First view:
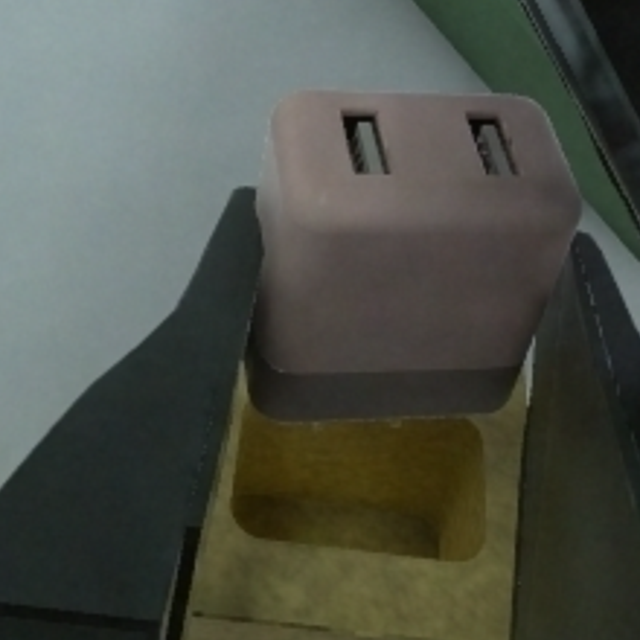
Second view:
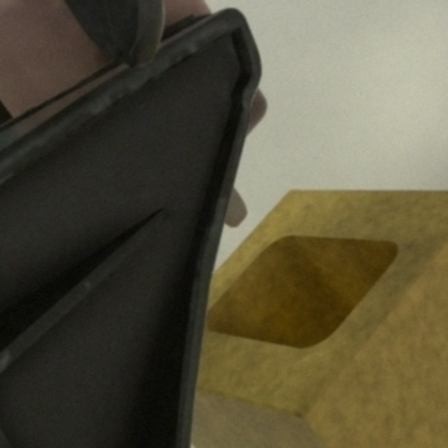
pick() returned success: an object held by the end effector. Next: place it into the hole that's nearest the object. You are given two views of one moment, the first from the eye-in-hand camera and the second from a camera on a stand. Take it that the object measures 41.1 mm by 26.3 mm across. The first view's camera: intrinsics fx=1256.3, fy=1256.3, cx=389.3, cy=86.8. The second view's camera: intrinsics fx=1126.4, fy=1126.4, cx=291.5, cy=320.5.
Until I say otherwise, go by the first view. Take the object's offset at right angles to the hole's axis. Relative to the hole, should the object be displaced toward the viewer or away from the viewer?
Away from the viewer
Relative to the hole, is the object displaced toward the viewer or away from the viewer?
Toward the viewer
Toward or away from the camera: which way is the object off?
Toward the camera
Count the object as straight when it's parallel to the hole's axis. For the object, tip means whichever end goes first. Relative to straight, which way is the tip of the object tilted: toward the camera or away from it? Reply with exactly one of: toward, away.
toward
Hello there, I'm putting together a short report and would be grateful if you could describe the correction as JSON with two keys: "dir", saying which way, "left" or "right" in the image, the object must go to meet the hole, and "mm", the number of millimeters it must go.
{"dir": "right", "mm": 4}
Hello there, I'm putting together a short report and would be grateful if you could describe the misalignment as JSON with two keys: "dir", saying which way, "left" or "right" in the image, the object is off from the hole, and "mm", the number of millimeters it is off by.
{"dir": "left", "mm": 4}
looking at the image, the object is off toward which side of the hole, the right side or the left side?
the left side
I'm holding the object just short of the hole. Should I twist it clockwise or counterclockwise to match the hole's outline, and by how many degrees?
Clockwise, 11.4 degrees.
